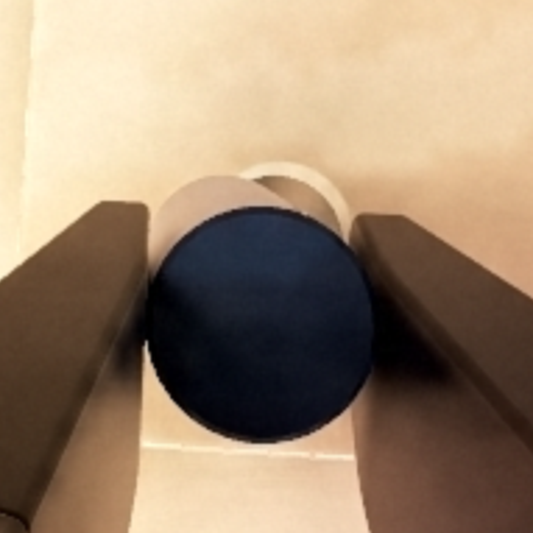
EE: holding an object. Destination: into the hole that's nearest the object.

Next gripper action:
Swing the object's top 3° to the left and 8° toward the top of the picture, pivoting on its lower end. Move the object 6.8 mm to the right and 2.9 mm toward the top of the picture. Then slide it straight in.

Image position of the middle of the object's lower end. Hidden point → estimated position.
[223, 252]

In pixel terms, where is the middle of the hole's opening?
[280, 235]

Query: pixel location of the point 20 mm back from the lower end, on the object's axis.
[235, 275]

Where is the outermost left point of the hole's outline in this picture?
[207, 235]

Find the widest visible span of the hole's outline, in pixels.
148

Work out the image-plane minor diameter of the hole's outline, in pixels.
142

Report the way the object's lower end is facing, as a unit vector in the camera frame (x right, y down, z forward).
[0.02, 0.09, 1.00]

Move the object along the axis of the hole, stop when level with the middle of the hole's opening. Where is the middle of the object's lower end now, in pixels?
[222, 260]

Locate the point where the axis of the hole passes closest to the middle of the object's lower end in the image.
[288, 224]

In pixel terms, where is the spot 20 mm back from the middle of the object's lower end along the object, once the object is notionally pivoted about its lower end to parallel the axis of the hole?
[223, 242]
